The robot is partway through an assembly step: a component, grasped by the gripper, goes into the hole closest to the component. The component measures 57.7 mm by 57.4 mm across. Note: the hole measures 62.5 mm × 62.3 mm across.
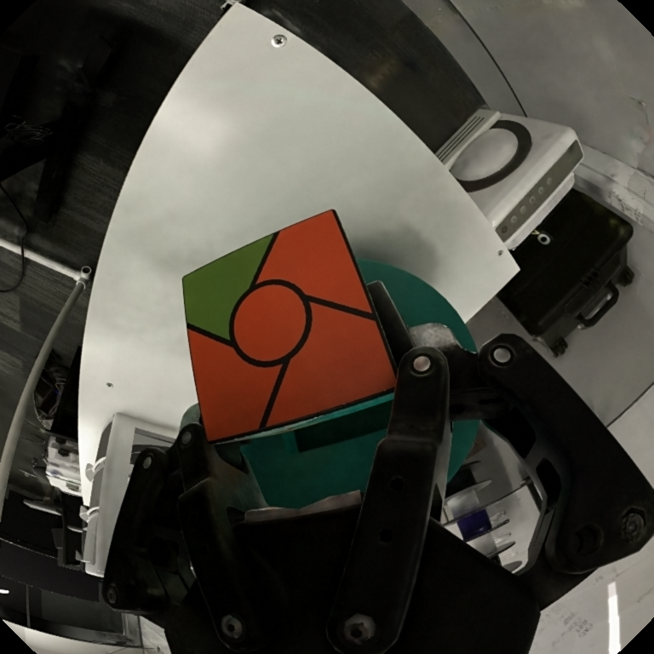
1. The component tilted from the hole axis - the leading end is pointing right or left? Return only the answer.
Right

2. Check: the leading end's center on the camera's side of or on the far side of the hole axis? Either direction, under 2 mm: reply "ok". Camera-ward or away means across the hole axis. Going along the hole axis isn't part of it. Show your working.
Leading end at (320, 356), hole at (335, 376)
Gap along the axis ≈ 10.7 mm
Pushed straight in, it lands at (323, 364)
Its miss has a component of 14.9 px away from the camera
Scale that way ≈ 1.93 px/mm
Offset = 14.9 / 1.93 = 7.7 mm
So: Far side

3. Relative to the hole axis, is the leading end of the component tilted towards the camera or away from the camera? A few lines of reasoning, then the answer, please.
Leading end at (320, 356)
50 mm back along its center line: (278, 328)
If it were straight, that would be at (297, 296)
The difference has a component of 21.9 px towards the camera
At about 2.74 px/mm, that's 21.9 / 2.74 = 8.0 mm
Its tail end leans asin(8.0 / 50) = 9° that way, so its leading end points away from the camera
So: Away

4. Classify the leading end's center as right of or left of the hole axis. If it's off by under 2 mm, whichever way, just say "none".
Left

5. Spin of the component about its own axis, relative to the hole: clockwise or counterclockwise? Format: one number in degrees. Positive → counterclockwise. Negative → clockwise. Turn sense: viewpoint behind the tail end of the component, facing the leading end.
0

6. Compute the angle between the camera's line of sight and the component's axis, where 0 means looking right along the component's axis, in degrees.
18

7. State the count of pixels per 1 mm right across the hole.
2.1
